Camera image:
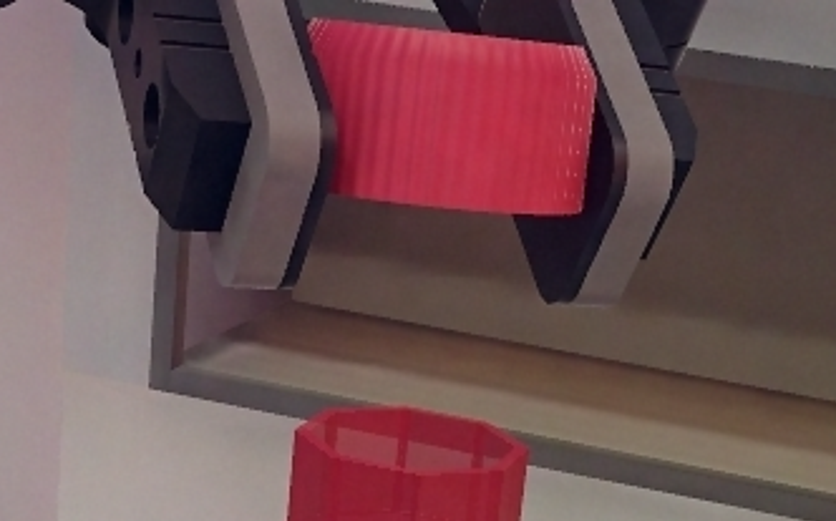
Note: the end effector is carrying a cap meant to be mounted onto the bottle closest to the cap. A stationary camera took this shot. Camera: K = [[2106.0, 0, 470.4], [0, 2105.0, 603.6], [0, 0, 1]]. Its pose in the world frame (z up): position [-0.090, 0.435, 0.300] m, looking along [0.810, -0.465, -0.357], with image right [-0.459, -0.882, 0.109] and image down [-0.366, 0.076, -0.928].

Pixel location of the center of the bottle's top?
(412, 438)
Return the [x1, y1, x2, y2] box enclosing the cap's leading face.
[282, 177, 580, 214]
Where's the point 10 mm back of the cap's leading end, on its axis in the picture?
(442, 94)
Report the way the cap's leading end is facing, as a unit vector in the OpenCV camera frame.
[-0.10, 0.96, 0.25]
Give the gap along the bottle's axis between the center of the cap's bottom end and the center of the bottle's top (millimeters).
26.3
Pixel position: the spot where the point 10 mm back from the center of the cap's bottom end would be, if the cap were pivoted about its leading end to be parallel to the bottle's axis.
(442, 95)
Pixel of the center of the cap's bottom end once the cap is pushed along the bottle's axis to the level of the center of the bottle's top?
(407, 442)
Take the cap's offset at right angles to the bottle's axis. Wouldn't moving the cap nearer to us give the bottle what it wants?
No
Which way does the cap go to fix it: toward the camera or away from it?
Away from the camera, 1.6 mm.
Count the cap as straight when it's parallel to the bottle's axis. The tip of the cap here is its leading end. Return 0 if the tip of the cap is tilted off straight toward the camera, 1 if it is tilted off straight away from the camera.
0
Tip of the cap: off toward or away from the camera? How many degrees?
Toward, 6°
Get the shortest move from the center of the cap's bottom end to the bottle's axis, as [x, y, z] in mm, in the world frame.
[1.2, -1.2, 0.0]
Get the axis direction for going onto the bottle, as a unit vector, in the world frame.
[0.00, 0.00, -1.00]
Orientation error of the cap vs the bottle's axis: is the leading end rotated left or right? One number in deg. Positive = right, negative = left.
0
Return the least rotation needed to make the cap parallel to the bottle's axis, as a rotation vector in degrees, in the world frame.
[-3, -6, 0]
